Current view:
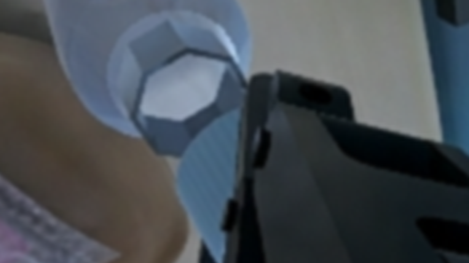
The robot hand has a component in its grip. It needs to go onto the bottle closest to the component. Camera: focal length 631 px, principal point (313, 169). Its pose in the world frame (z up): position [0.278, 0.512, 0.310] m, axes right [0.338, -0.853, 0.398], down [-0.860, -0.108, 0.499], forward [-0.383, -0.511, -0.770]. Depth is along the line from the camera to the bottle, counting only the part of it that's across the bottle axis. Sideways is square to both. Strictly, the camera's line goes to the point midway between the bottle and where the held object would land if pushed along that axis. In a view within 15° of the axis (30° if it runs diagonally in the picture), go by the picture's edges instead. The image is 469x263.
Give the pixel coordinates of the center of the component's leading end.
(246, 159)

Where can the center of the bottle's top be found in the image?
(194, 106)

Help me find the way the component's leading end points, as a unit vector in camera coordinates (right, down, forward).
[-0.48, -0.67, 0.57]

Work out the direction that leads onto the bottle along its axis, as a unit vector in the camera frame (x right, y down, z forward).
[-0.40, -0.50, 0.77]

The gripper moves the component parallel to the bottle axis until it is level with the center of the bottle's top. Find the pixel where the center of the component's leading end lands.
(231, 137)

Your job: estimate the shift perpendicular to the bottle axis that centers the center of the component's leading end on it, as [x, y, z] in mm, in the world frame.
[6.1, 11.1, 0.0]

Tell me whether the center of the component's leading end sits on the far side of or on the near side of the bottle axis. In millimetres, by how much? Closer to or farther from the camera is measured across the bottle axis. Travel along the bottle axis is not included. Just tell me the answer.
Far side, 12 mm

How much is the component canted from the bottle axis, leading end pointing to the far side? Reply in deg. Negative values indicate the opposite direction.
-16

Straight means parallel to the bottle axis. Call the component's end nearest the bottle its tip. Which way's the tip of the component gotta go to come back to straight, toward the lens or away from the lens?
Away

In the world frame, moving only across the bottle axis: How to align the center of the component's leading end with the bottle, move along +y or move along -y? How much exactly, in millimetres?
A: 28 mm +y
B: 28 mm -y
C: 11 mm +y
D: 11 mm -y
C

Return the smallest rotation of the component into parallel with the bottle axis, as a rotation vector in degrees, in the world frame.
[-11, 11, 0]

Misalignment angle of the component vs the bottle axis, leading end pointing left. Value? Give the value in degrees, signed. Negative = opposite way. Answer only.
0
